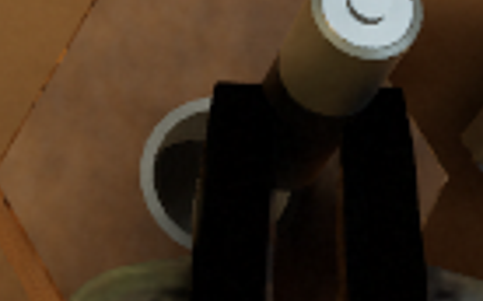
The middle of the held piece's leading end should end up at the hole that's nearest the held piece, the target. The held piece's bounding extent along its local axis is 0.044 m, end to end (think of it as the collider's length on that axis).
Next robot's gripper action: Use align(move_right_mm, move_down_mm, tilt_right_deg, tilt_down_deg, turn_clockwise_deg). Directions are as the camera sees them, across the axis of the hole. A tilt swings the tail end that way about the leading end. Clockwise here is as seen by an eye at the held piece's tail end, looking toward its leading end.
align(-6.6, 3.1, -2, 9, 0)
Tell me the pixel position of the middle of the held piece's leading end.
(279, 149)
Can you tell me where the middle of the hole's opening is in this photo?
(222, 176)
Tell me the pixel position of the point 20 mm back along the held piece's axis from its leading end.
(316, 90)
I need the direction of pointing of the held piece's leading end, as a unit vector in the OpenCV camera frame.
[-0.10, 0.39, 0.92]
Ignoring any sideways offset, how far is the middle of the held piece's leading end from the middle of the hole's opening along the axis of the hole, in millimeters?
Hard to tell when looking along the axis: roughly 0 to 11 mm. A look from the side would settle it.
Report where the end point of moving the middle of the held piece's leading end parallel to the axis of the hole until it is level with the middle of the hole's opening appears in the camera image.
(278, 150)
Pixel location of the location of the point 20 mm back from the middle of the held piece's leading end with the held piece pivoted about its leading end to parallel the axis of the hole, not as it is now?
(312, 118)
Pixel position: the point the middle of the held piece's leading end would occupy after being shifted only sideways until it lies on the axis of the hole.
(222, 175)
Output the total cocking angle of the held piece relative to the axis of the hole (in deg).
9°
